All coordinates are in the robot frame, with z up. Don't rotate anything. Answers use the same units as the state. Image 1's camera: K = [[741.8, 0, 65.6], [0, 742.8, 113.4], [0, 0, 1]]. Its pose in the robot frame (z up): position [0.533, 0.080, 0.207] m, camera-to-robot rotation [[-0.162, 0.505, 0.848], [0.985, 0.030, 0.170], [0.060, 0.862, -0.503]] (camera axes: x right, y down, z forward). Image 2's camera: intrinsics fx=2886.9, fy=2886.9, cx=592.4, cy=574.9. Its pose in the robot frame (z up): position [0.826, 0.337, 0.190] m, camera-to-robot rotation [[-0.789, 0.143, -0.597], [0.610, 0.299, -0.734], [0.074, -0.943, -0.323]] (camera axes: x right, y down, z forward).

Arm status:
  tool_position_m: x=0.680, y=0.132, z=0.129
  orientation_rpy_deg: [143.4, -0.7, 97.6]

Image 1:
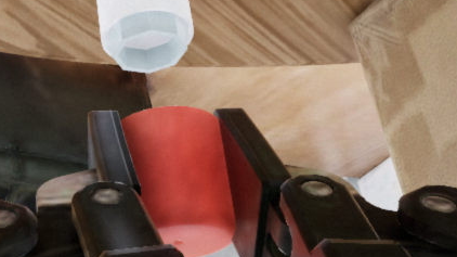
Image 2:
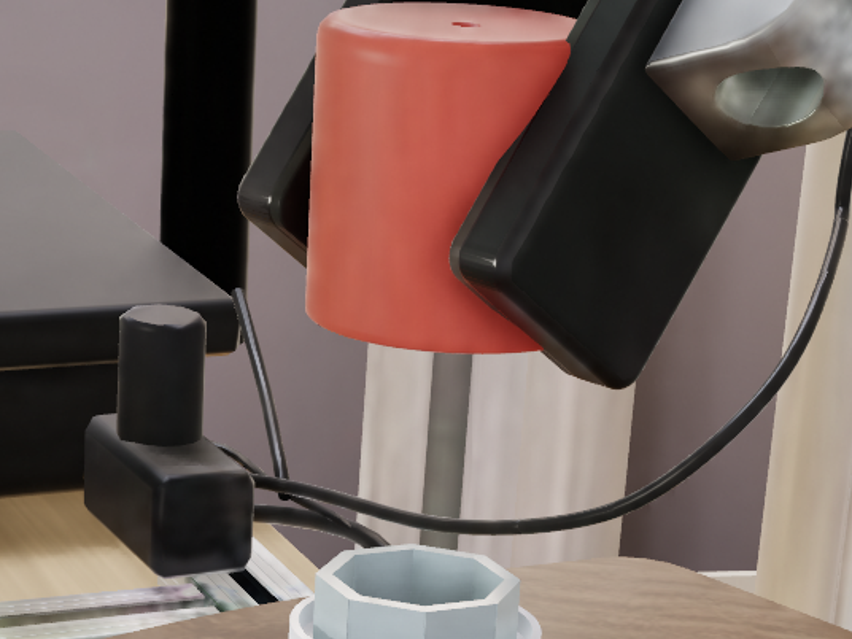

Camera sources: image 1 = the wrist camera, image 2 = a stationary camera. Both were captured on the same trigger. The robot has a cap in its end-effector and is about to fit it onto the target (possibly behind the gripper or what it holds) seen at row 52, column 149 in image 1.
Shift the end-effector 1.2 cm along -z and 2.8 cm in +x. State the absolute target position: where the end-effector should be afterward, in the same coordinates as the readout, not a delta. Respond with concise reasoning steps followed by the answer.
Now at x=0.680, y=0.132, z=0.129
Move by x=0.028, y=0.000, z=-0.012
x: 0.680 + 0.028 = 0.708
y: 0.132 + 0.000 = 0.132
z: 0.129 - 0.012 = 0.117
Final answer: x=0.708, y=0.132, z=0.117
